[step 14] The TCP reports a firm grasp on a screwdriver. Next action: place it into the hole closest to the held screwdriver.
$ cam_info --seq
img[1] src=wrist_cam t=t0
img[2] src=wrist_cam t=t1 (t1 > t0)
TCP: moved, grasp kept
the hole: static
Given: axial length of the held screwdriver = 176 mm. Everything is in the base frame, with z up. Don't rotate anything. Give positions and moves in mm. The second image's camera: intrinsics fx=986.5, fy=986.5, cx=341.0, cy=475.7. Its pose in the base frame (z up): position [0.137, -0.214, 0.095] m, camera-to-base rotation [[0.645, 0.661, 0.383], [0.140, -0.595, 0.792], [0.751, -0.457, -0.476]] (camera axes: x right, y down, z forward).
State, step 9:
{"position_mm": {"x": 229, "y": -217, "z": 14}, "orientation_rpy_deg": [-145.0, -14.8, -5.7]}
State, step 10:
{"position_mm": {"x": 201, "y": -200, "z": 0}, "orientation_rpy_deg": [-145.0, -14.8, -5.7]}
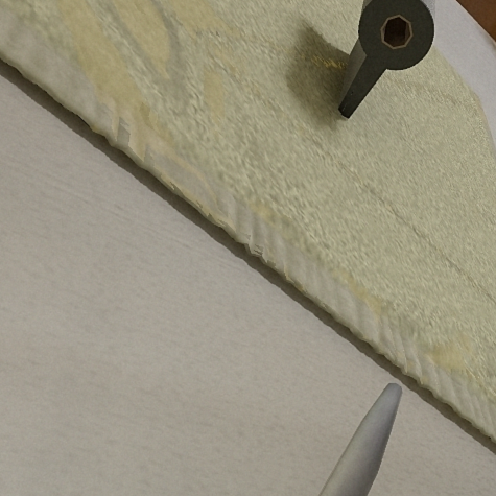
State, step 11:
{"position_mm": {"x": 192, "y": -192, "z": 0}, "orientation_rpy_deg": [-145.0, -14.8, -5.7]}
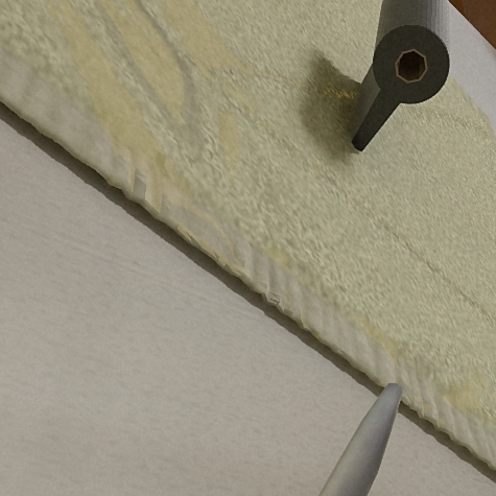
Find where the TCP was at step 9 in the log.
{"x": 229, "y": -217, "z": 14}
